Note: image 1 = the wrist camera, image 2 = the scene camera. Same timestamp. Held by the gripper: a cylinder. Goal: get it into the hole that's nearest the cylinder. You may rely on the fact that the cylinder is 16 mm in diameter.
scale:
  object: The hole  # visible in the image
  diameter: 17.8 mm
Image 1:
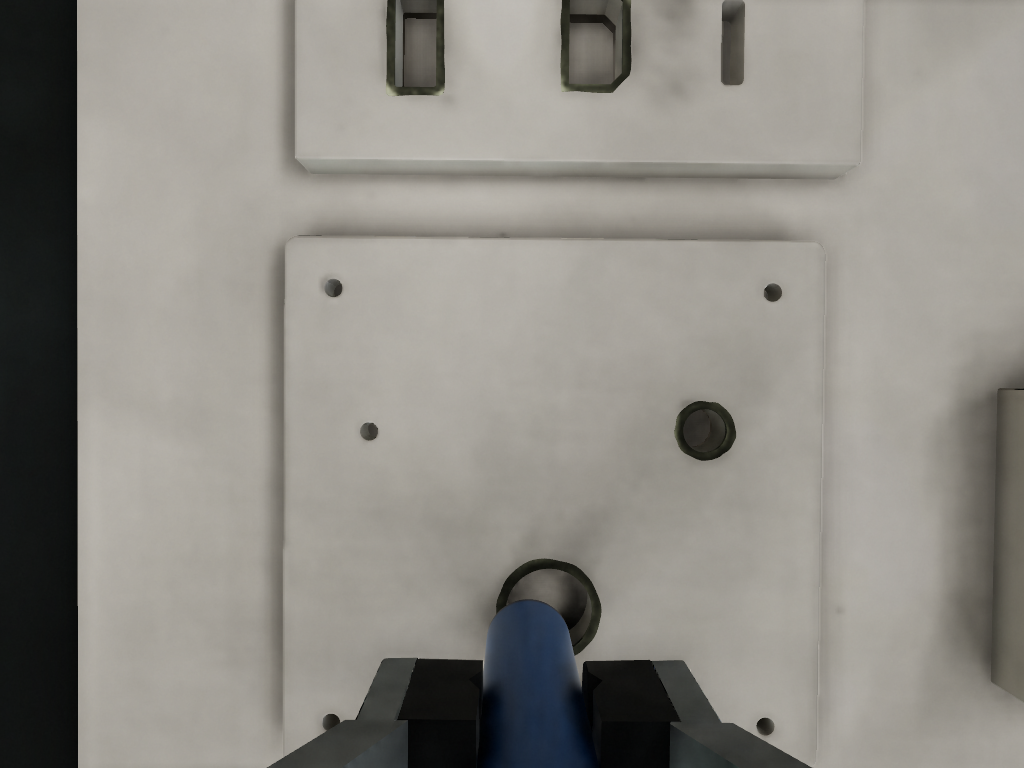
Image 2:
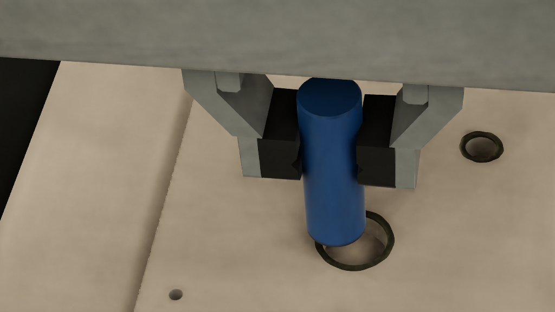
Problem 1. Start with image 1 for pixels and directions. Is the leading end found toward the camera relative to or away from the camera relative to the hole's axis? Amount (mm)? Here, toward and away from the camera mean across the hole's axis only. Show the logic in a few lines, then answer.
Image 1: leading end at x=528, y=639, hole at x=548, y=611
Image 2: leading end at x=336, y=225, hole at x=354, y=239
Let g be the gap along the axis, d the offset away from image 1's camera, and s the offset to the right in image 1
s ≈ -4.7 mm
In image 1 it looks 4.3 mm out along the axis: 0.4 g + 0.92 d + 0.04 s = 4.3
In image 2 it looks 3.9 mm out along the axis: 0.63 g - 0.77 d - 0.03 s = 3.9
Solving: g = 7.8 mm, d = 1.5 mm
=> away, 1.5 mm

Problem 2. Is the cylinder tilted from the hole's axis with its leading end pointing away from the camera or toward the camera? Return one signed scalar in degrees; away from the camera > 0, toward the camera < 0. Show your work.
If it were straight, the cylinder would be seen about 25° from end-on
It's seen about 25° from end-on
Its tail end leans 25 - 25 = 0°
=> 0
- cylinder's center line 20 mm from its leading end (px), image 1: x=532, y=698
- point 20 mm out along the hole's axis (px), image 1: x=556, y=661
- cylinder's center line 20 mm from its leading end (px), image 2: x=333, y=175
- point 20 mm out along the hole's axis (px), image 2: x=352, y=191
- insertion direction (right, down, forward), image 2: [0.07, 0.68, 0.73]
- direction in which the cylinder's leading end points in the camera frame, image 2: [0.06, 0.68, 0.73]
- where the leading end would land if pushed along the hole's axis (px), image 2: x=337, y=243
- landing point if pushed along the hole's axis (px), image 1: x=526, y=621

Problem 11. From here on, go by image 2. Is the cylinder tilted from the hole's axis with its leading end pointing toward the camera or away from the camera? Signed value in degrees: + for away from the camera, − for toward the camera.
-1
